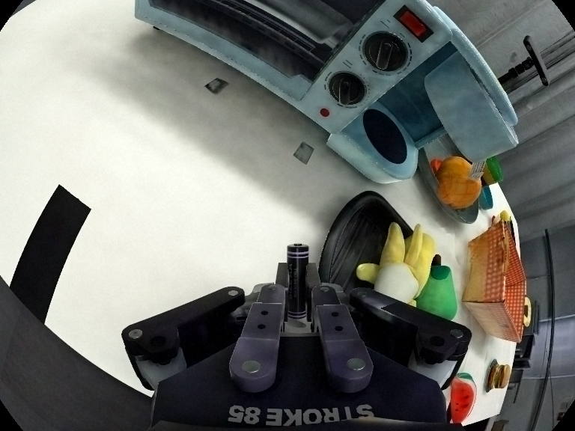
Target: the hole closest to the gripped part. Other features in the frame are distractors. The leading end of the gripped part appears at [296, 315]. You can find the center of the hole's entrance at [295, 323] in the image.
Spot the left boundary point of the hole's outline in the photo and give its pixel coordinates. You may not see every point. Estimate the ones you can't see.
[283, 321]
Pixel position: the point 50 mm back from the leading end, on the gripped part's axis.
[297, 244]
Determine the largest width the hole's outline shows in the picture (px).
23 px
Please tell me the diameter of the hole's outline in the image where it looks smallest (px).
7 px
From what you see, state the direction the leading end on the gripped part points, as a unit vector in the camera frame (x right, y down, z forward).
[0.00, 1.00, 0.03]
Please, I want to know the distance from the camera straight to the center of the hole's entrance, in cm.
15.8 cm
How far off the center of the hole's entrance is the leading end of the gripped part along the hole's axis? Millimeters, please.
3.3 mm
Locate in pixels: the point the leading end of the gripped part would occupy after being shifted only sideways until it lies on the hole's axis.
[296, 319]
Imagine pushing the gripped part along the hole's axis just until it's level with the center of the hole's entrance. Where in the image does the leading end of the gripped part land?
[295, 319]
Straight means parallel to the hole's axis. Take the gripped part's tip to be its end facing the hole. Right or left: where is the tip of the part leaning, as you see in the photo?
right
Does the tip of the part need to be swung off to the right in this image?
No.
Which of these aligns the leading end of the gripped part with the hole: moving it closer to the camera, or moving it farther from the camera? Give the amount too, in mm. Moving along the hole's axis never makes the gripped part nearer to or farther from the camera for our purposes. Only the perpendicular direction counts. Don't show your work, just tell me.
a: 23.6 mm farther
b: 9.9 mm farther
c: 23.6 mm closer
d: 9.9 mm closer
d
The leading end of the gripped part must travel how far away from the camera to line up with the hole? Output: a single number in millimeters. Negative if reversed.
-9.9
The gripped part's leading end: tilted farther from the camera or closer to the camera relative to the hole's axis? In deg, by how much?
Farther, 11°
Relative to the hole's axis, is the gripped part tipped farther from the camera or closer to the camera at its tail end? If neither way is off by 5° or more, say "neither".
Closer
